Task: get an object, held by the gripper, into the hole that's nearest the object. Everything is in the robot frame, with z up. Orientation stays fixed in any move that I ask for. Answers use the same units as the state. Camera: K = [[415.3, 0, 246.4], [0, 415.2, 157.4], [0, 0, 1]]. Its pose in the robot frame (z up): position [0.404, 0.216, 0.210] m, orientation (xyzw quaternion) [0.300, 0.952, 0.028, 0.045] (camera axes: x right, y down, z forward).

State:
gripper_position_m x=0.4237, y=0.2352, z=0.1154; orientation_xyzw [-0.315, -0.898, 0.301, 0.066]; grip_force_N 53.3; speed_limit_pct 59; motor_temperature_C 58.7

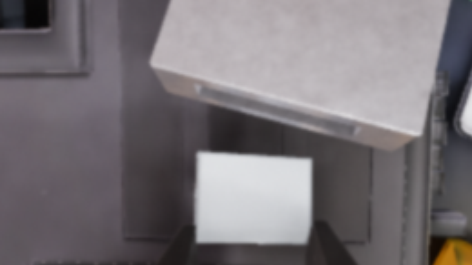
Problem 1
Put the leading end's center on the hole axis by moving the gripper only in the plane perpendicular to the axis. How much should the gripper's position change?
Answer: x=-0.0054, y=-0.0019, z=0.0201
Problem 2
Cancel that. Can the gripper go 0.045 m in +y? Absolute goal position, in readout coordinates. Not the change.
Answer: x=0.4237, y=0.2802, z=0.1154
